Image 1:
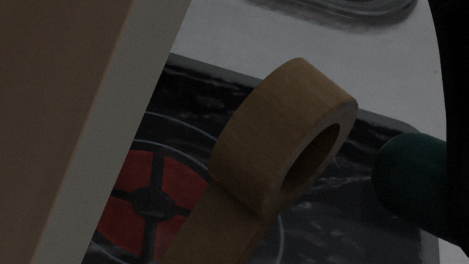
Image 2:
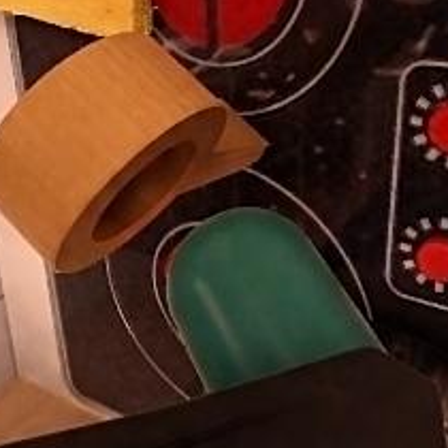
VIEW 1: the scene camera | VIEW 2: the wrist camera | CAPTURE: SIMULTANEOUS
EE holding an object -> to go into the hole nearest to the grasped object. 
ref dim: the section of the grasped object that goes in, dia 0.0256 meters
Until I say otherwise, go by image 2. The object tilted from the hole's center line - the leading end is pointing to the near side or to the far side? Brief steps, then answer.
If it were straight, the object would be seen about 82° from end-on
It's seen about 69° from end-on
Its rear end leans 82 - 69 = 13° to the near side, so its leading end points to the far side
So: far side
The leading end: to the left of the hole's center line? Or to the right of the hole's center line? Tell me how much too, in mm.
3.5 mm right
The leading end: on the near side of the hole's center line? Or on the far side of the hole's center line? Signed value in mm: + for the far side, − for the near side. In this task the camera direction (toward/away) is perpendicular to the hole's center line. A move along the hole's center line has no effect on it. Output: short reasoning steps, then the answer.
Image 2: leading end at (209,226), hole at (146,191)
Image 1: leading end at (378,161), hole at (310,159)
Let g be the gap along the axis, d the offset away from image 2's camera, and s the offset to the right in image 2
s ≈ 3.5 mm
In image 2 it looks 11.5 mm out along the axis: 0.97 g + 0.25 d = 11.5
In image 1 it looks -12.3 mm across the axis (down is positive): 1.0 d + 0.08 s = -12.3
Solving: g = 15.1 mm, d = -12.6 mm
So: -12.6
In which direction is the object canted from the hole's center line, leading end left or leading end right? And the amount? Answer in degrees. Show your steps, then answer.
Leading end at (209,226)
20 mm back along its center line: (272,328)
If it were straight, that would be at (295,312)
The difference has a component of 27.7 px left
At about 6.34 px/mm, that's 27.7 / 6.34 = 4.4 mm
Its rear end leans asin(4.4 / 20) = 13° that way, so its leading end points right
So: 13° right
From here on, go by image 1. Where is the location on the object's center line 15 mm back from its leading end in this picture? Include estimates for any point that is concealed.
(422,179)
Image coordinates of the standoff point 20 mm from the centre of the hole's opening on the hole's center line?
(362,201)
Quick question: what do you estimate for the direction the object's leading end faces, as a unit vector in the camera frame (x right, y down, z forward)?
[-0.81, -0.35, 0.47]
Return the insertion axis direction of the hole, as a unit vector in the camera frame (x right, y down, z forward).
[-0.74, -0.60, 0.29]
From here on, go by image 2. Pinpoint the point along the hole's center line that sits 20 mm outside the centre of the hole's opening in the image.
(220,265)
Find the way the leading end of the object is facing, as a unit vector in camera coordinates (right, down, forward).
[-0.51, -0.75, 0.42]
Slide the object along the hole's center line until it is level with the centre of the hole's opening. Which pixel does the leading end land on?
(147,164)
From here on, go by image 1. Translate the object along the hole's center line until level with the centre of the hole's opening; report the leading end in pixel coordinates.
(339,129)
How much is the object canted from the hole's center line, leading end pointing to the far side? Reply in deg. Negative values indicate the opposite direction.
12
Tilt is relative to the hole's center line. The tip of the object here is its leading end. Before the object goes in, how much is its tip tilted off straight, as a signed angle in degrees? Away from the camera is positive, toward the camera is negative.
+12°
